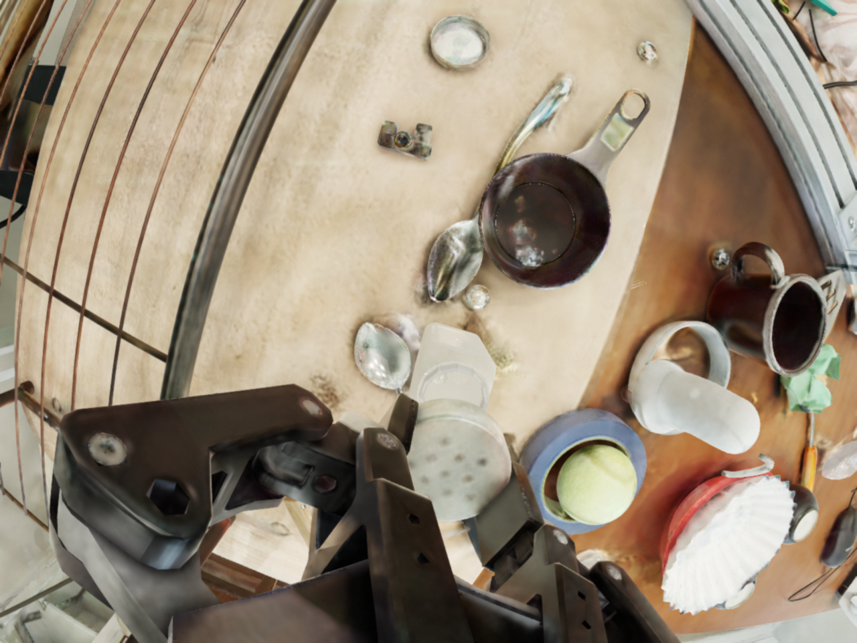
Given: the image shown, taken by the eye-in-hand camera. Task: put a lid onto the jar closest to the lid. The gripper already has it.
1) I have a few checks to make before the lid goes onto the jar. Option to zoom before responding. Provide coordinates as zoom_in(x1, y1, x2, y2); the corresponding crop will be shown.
zoom_in(340, 340, 570, 570)
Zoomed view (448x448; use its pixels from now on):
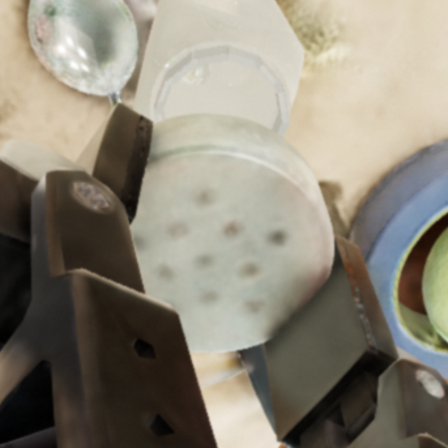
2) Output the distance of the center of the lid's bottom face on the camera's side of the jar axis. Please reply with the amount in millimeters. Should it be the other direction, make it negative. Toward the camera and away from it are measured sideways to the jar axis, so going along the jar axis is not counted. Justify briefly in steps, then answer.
Leading end at [207, 214], jar at [222, 118]
Gap along the axis ≈ 68.6 mm
Pushed straight on, it lands at [199, 95]
Its miss has a component of 25.7 px towards the camera
Scale that way ≈ 3.64 px/mm
Offset = 25.7 / 3.64 = 7.1 mm
So: 7.1
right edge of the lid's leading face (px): [322, 202]
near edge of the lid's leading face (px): [196, 108]
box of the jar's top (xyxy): [154, 53, 288, 180]
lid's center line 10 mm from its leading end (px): [208, 241]
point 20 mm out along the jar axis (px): [226, 147]
